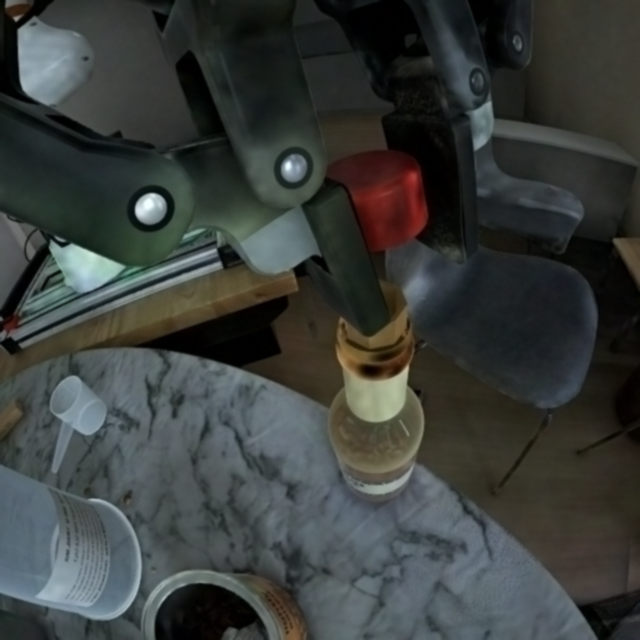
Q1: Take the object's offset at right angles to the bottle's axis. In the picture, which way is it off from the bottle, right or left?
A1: right

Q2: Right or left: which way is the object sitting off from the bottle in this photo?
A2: right

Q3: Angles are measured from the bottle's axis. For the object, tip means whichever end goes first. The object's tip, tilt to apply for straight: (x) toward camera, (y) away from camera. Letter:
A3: x

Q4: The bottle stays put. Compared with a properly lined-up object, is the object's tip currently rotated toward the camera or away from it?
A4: The tip is rotated 2° away from the camera.

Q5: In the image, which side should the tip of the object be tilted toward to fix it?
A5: Left

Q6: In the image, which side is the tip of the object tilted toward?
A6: Right
